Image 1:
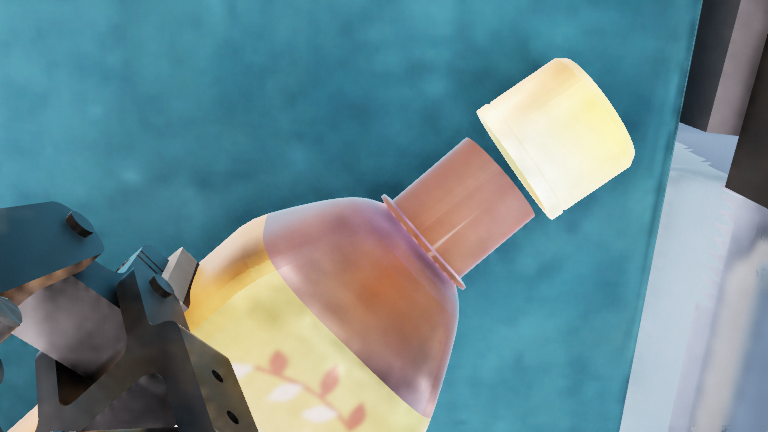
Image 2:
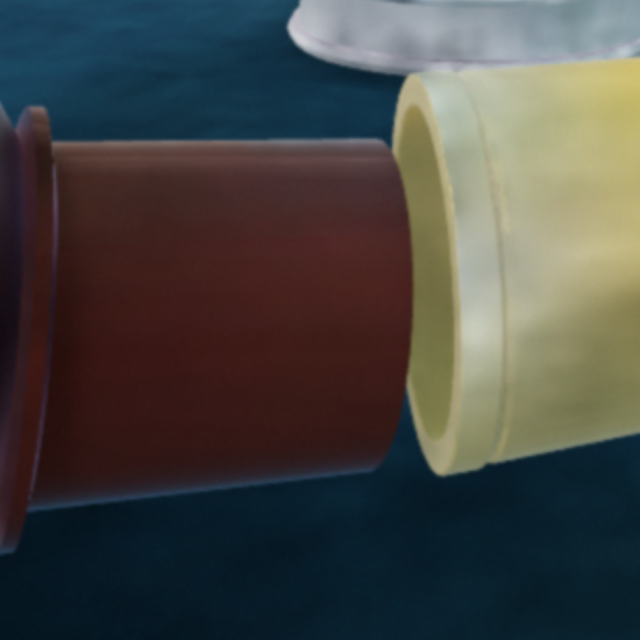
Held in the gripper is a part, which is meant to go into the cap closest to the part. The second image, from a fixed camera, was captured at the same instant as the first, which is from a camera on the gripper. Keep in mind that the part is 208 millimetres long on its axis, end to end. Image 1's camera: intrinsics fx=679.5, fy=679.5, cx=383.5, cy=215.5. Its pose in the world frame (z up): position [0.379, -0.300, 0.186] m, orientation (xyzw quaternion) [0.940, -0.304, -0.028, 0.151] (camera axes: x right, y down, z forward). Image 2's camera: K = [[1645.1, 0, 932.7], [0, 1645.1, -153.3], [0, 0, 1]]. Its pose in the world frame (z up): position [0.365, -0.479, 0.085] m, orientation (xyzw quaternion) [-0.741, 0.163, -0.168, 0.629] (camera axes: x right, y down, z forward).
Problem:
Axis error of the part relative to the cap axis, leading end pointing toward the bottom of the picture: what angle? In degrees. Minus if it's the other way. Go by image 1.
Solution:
-6.7

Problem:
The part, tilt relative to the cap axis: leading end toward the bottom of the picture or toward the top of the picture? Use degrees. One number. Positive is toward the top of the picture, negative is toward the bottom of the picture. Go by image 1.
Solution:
6.7

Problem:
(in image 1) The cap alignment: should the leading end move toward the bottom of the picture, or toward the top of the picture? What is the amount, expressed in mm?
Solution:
0 mm

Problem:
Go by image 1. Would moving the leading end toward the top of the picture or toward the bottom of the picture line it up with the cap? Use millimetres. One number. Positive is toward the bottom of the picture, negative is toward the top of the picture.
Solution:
0

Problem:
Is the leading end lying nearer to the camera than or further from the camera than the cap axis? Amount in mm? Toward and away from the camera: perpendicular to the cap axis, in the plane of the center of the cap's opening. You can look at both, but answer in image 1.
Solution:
2 mm further

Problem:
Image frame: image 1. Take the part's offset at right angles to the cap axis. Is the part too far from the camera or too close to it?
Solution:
Too far from the camera, by 2 mm.

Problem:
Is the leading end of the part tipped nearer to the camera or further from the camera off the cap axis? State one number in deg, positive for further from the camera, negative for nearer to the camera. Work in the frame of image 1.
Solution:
5.2

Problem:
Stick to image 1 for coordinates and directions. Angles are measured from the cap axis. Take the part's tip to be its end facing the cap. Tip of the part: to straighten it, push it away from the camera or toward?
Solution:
Toward
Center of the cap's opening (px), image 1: (513, 165)
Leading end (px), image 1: (500, 176)
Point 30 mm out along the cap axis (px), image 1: (409, 236)
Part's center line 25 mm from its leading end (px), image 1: (421, 244)
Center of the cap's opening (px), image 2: (422, 270)
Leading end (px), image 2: (371, 301)
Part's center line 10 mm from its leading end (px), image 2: (234, 311)
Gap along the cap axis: 4 mm
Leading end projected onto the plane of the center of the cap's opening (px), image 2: (424, 293)
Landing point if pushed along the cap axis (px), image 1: (514, 166)
